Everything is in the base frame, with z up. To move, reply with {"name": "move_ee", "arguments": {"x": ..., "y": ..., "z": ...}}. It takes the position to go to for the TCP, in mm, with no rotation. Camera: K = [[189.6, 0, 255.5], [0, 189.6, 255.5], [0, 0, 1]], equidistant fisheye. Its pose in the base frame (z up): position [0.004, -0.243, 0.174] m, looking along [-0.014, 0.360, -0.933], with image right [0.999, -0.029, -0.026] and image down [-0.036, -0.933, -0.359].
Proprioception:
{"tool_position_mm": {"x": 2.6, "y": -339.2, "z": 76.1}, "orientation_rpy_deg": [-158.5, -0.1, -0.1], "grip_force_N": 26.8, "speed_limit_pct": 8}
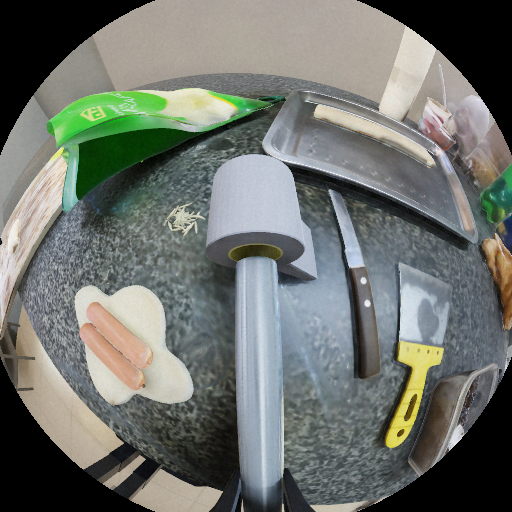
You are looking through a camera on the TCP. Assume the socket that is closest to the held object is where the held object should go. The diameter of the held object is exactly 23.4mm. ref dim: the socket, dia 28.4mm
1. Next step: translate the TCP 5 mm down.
{"name": "move_ee", "arguments": {"x": 2.6, "y": -339.2, "z": 71.1}}
